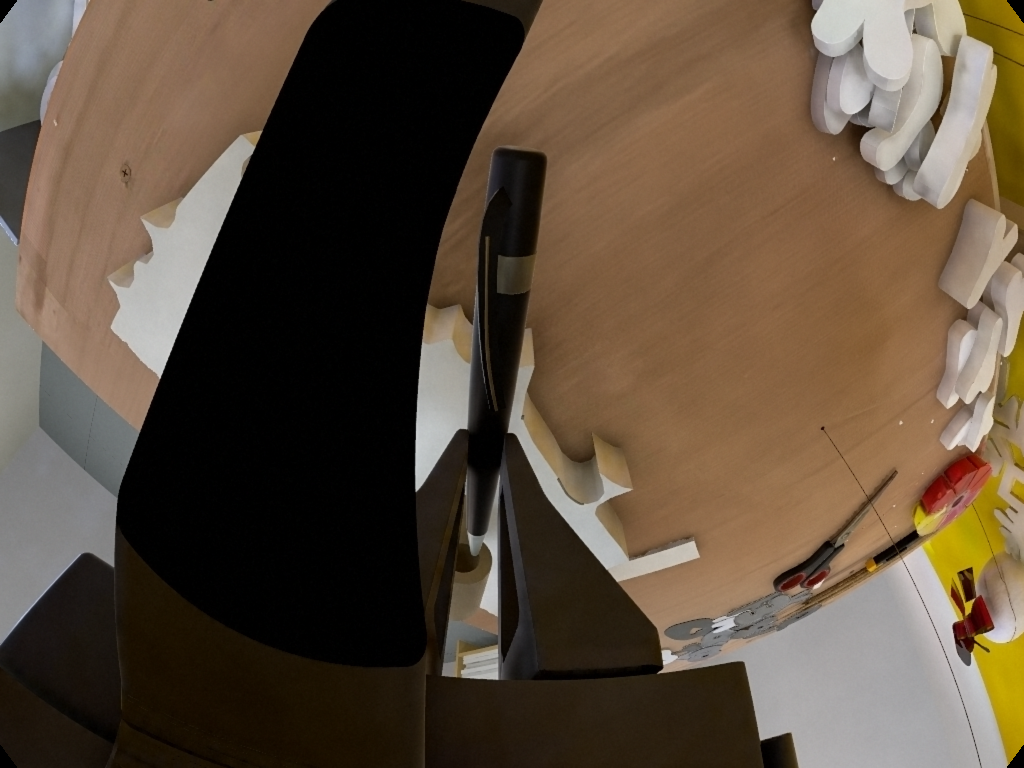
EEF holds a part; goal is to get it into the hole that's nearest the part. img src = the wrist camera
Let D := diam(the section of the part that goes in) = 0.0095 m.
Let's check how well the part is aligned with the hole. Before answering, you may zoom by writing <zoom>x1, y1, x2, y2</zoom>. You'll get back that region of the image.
<zoom>440, 500, 540, 600</zoom>
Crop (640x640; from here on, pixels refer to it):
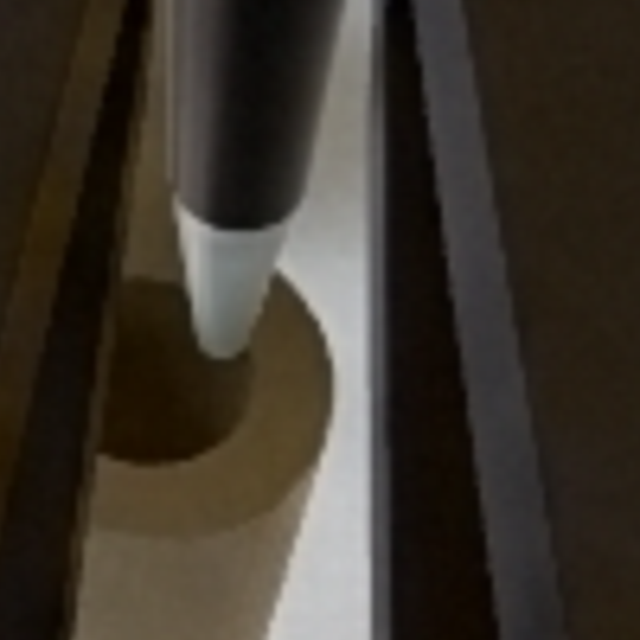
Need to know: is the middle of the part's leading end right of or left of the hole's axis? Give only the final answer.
right
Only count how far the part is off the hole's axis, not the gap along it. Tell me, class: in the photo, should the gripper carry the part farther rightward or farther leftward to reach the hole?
It should carry it farther leftward.
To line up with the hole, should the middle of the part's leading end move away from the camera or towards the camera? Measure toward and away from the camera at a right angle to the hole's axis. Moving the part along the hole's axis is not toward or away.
towards
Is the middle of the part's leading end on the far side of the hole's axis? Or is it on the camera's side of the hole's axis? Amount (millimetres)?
far side, 3 mm
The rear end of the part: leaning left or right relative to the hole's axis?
left
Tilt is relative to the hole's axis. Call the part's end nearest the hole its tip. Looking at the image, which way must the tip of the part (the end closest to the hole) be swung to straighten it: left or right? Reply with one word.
left
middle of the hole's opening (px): (144, 369)
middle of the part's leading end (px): (221, 345)
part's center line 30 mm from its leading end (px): (248, 78)
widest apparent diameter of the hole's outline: 223 px
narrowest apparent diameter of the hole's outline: 186 px
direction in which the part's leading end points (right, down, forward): [-0.11, 0.79, 0.60]
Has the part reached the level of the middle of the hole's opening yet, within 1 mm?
yes
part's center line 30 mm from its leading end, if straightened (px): (281, 75)
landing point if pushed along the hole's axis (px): (220, 348)
